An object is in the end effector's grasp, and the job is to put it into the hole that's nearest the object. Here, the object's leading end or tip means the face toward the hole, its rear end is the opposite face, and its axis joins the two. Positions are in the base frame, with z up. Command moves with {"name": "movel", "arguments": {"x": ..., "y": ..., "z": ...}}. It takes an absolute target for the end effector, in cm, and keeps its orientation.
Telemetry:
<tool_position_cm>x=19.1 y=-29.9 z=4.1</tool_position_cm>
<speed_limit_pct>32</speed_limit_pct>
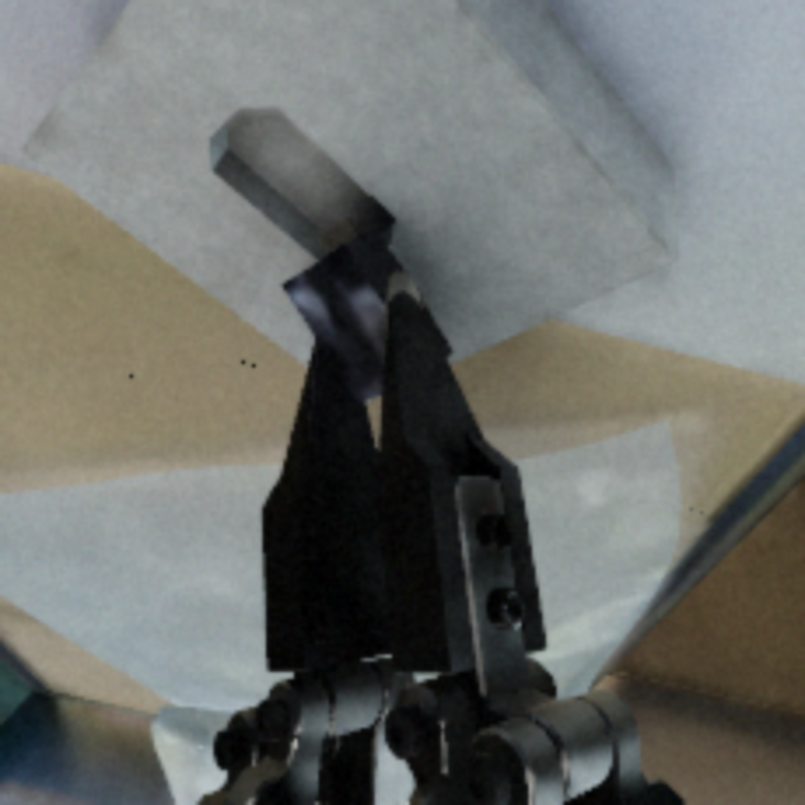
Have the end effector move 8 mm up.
{"name": "movel", "arguments": {"x": 19.1, "y": -29.9, "z": 4.9}}
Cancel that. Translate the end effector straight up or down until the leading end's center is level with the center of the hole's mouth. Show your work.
Now at x=19.1 y=-29.9 z=4.1
Move by x=0.0 y=0.0 z=-0.6
x: 19.1 + 0.0 = 19.1
y: -29.9 + 0.0 = -29.9
z: 4.1 - 0.6 = 3.5
=> {"name": "movel", "arguments": {"x": 19.1, "y": -29.9, "z": 3.5}}
